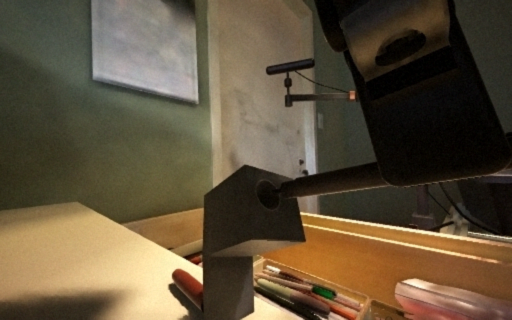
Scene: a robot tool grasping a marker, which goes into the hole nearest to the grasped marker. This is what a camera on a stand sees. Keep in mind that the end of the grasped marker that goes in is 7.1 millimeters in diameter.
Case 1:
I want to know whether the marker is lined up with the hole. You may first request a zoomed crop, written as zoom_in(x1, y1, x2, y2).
zoom_in(230, 130, 330, 230)
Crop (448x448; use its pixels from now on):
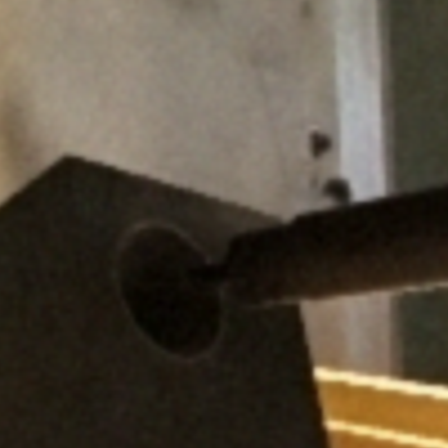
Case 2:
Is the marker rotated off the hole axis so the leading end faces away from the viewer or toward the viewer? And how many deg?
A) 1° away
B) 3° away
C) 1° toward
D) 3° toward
D
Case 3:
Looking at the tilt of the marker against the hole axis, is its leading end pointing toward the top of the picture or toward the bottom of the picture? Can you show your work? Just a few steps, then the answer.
Leading end at (186, 279)
20 mm back along its center line: (401, 242)
If it were straight, that would be at (367, 181)
The difference has a component of 70.9 px toward the bottom of the picture
At about 13.82 px/mm, that's 70.9 / 13.82 = 5.1 mm
Its tail end leans asin(5.1 / 20) = 15° that way, so its leading end points toward the top of the picture
=> up
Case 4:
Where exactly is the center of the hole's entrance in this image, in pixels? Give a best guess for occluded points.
(172, 289)
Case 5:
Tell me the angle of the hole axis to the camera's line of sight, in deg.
48°
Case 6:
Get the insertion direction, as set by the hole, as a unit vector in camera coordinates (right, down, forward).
[-0.62, 0.46, 0.64]
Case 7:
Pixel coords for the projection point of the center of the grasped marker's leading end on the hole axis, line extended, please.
(184, 282)
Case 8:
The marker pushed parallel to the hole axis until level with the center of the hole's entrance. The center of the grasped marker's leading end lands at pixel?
(173, 286)
